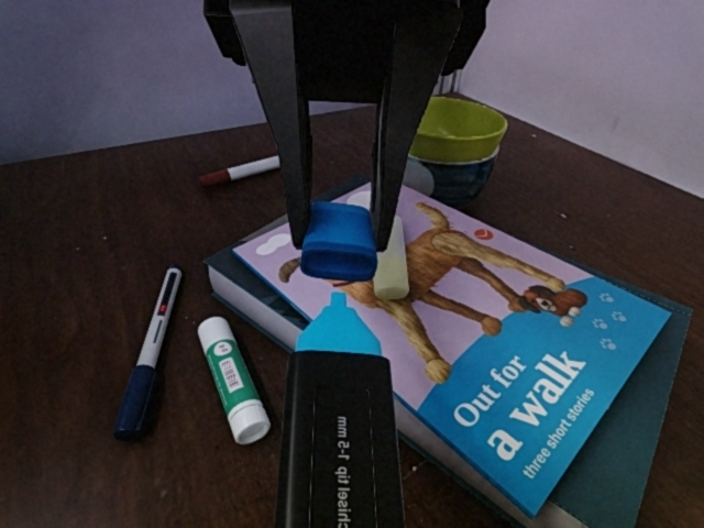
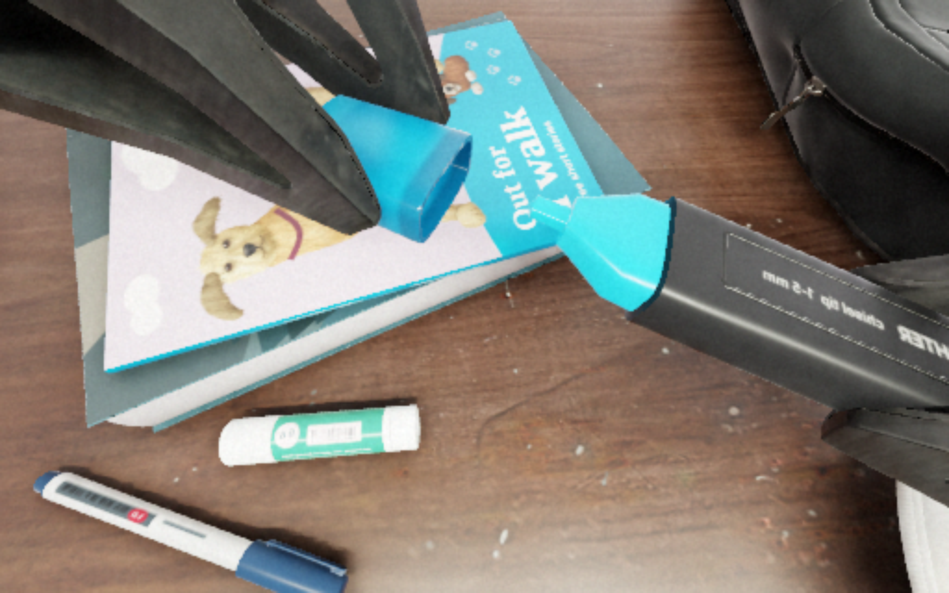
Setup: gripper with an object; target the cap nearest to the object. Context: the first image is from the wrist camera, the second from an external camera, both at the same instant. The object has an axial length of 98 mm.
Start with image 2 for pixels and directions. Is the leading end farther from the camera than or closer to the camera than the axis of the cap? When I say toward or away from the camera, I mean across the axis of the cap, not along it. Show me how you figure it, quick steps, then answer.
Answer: Image 2: leading end at (528, 204), cap at (447, 188)
Image 1: leading end at (338, 292), cap at (338, 266)
Let g be the gap along the axis, d the offset away from image 2's camera, and s the offset downward in image 2
s ≈ -2.6 mm
In image 2 it looks 15.8 mm out along the axis: 0.96 g + 0.29 d + 0.01 s = 15.8
In image 1 it looks -0.1 mm across the axis (right is positive): 0.61 d - 0.79 s = -0.1
Solving: g = 17.6 mm, d = -3.5 mm
Final answer: Closer
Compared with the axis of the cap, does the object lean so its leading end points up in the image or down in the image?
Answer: Up
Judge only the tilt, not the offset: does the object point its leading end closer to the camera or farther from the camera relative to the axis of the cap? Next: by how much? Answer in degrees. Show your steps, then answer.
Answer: Leading end at (528, 204)
50 mm back along its center line: (769, 308)
If it were straight, that would be at (792, 300)
The difference has a component of 14.4 px farther from the camera
At about 3.48 px/mm, that's 14.4 / 3.48 = 4.1 mm
Its rear end leans asin(4.1 / 50) = 5° that way, so its leading end points closer to the camera
Final answer: 5° closer
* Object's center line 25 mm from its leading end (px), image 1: (338, 364)
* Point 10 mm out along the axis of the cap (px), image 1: (338, 285)
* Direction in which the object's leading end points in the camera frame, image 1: [-0.03, -0.72, 0.69]
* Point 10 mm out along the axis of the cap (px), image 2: (491, 204)
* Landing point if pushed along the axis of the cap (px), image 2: (446, 173)
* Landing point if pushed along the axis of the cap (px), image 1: (338, 256)
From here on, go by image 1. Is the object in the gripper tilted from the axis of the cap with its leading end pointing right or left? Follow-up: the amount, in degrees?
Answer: 0°
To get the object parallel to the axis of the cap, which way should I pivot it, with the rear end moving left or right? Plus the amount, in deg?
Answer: 0°
